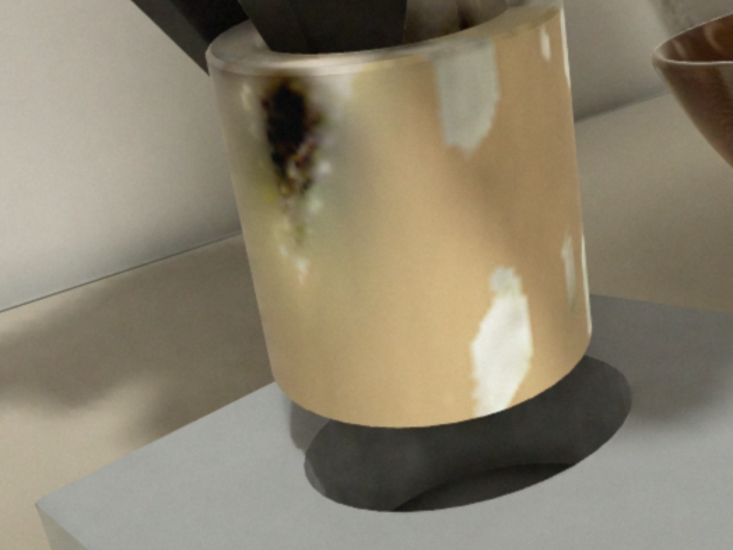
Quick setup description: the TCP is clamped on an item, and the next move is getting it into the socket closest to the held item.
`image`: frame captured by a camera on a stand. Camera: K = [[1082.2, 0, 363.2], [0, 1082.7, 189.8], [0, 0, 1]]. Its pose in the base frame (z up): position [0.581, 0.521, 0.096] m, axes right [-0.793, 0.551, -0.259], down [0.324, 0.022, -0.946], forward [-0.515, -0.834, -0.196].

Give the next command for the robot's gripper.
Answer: Tilt the item's rear end 6° left and 9° away from the camera, pivoting on its bottom. Shift the item 1.5 mm right and 2.5 mm towards the camera. Then guide it straight in.
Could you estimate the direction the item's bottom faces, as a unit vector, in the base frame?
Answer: [0.00, -0.19, -0.98]
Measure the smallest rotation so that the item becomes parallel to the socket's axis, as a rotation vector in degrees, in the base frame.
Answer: [11, 0, 0]
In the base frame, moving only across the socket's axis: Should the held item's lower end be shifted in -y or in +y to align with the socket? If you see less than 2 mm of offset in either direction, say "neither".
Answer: +y
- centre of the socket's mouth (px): [464, 421]
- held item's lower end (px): [428, 335]
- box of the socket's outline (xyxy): [305, 350, 631, 511]
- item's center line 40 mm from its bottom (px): [382, 20]
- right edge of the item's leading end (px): [586, 308]
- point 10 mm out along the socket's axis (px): [444, 347]
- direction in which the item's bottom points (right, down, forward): [0.15, 0.92, 0.35]
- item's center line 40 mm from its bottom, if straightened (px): [344, 21]
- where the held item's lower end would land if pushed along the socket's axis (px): [450, 416]
